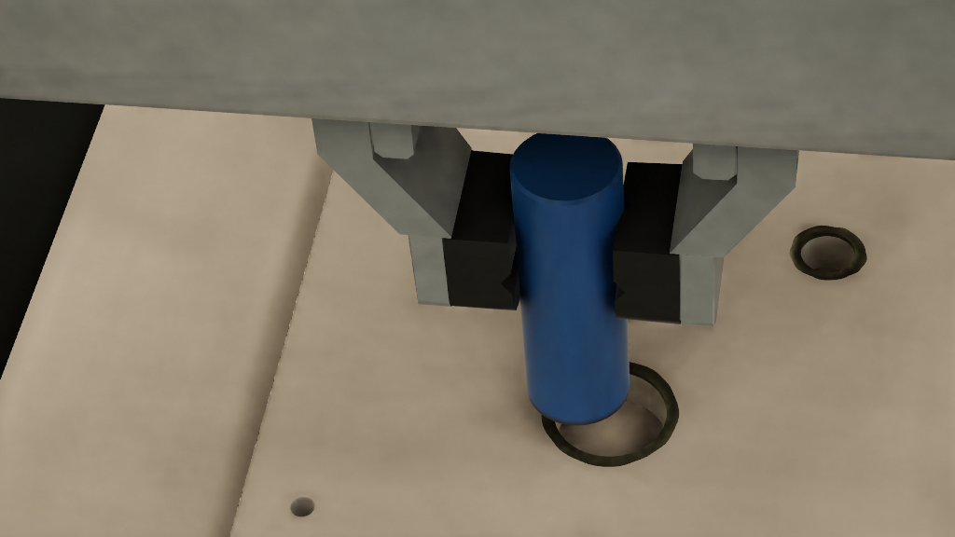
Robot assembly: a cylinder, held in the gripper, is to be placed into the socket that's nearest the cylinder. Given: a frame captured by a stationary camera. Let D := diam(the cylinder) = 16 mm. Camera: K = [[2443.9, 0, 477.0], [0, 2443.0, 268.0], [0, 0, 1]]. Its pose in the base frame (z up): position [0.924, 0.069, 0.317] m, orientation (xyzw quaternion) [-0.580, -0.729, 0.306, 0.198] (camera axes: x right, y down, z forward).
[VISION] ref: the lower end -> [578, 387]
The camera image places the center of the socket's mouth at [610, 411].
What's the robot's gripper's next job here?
Shift the cylinder 4.8 mm right and 1.3 mm away from the camera. Then guide it straight in.

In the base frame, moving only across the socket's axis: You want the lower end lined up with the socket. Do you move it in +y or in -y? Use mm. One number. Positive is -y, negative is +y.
-4.3

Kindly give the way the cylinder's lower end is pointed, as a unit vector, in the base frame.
[0.01, 0.00, -1.00]

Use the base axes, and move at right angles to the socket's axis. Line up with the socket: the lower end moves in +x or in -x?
-x

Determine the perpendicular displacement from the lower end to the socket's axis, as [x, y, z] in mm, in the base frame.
[-2.5, 4.3, 0.0]

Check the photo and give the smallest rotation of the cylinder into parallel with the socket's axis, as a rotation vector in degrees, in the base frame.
[0, 1, 0]
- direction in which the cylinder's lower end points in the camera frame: [0.06, 0.68, 0.73]
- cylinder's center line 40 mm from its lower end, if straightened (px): [568, 209]
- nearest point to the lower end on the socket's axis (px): [608, 380]
